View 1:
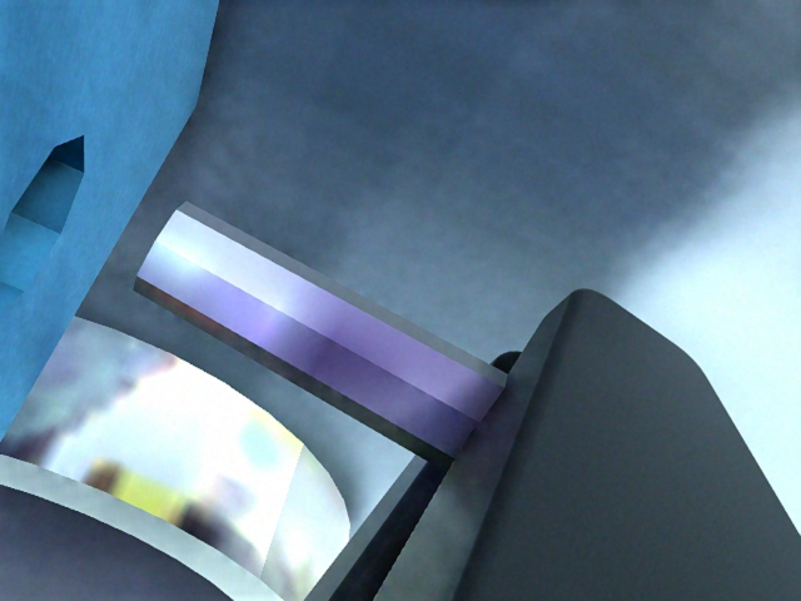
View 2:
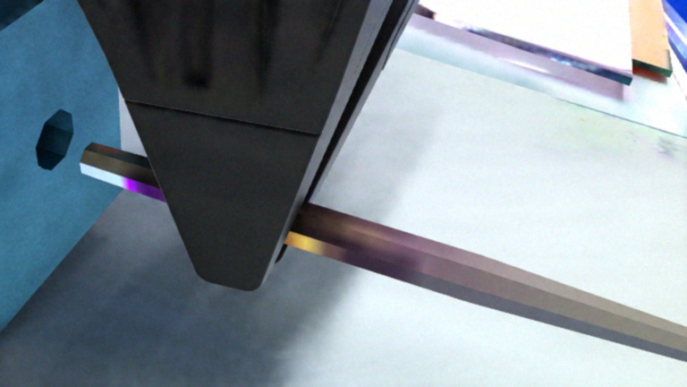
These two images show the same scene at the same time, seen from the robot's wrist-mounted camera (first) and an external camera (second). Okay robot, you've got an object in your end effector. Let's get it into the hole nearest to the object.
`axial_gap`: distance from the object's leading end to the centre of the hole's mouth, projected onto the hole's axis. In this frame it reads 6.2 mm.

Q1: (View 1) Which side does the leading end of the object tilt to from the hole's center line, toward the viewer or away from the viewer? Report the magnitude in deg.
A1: 0 degrees
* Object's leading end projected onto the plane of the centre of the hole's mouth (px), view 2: [57, 147]
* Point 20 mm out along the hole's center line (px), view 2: [162, 177]
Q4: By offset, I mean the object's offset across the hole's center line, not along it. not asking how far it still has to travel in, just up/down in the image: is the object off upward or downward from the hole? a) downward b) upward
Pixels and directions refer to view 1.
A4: b
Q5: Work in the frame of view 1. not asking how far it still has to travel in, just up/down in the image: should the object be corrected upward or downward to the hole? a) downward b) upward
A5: a
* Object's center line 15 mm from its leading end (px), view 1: [380, 368]
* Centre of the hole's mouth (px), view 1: [38, 225]
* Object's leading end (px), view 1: [159, 245]
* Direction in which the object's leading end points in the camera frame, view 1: [-0.85, -0.49, -0.19]
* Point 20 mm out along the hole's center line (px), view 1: [360, 369]
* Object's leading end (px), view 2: [90, 158]
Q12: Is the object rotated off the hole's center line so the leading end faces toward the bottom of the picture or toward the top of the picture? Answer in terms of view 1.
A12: Up
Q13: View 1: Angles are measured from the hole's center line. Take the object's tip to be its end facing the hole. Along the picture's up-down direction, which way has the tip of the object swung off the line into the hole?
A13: Upward
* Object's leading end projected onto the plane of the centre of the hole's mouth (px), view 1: [54, 197]
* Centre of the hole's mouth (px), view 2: [55, 140]
